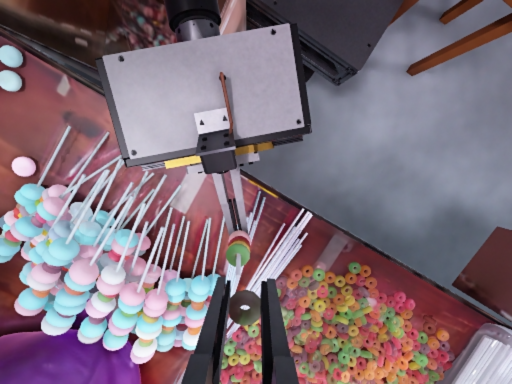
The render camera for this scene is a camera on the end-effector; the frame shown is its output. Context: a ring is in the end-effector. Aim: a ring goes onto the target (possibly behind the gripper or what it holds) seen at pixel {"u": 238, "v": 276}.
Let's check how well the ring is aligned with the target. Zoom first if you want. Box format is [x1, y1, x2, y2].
[190, 230, 290, 330]
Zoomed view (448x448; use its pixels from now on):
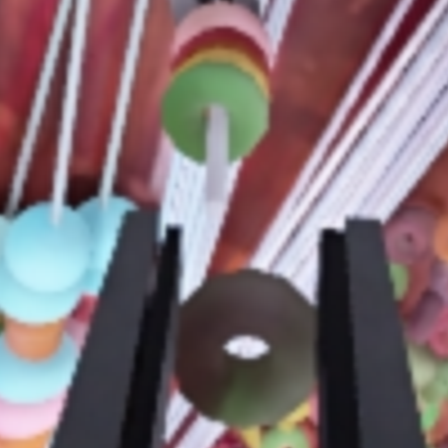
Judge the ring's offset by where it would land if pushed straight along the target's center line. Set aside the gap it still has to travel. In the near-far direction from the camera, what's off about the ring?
It's too far from the camera.
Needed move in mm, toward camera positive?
3.0 mm
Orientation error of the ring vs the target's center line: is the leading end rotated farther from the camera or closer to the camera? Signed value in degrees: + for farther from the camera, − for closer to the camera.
-1
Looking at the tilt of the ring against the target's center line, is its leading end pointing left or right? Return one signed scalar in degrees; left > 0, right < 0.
-3
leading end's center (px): (248, 326)
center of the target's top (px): (215, 210)
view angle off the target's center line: 28 deg
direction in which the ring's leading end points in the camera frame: [-0.01, -0.18, 0.98]
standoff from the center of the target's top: 2.26 cm
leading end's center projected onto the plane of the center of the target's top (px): (243, 229)
